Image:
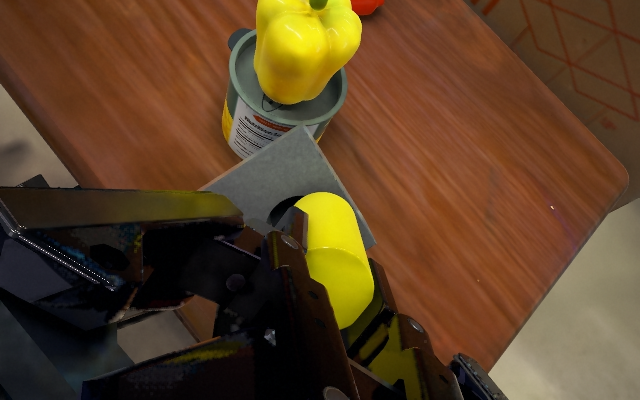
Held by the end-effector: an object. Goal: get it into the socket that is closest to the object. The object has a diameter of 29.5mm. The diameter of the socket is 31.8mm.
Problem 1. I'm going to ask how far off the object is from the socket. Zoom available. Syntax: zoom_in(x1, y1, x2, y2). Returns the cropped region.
zoom_in(220, 120, 430, 330)
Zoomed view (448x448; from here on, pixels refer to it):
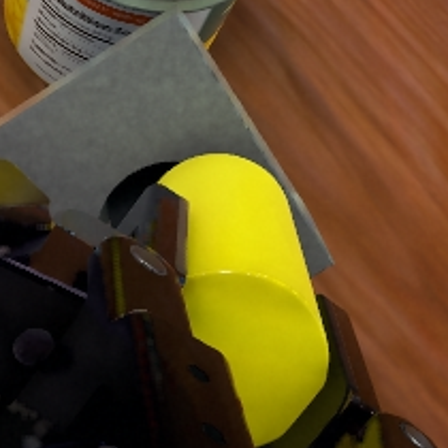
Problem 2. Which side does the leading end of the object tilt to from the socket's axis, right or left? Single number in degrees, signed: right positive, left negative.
+1
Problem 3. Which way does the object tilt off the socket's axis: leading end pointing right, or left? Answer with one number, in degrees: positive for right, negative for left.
+1
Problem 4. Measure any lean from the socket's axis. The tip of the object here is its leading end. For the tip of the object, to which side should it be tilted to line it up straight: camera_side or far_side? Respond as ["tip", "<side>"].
["tip", "far_side"]
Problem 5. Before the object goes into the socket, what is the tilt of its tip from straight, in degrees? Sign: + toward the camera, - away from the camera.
+5°
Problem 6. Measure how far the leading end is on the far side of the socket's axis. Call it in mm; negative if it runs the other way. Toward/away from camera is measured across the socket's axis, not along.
-3.4
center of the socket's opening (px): (174, 237)
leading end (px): (216, 223)
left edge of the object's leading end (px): (143, 226)
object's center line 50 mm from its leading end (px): (225, 339)
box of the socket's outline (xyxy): [96, 161, 252, 310]
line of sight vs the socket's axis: 16°
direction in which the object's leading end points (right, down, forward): [-0.02, -0.30, 0.95]
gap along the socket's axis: 2.9 mm
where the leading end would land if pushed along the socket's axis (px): (216, 219)
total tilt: 5°
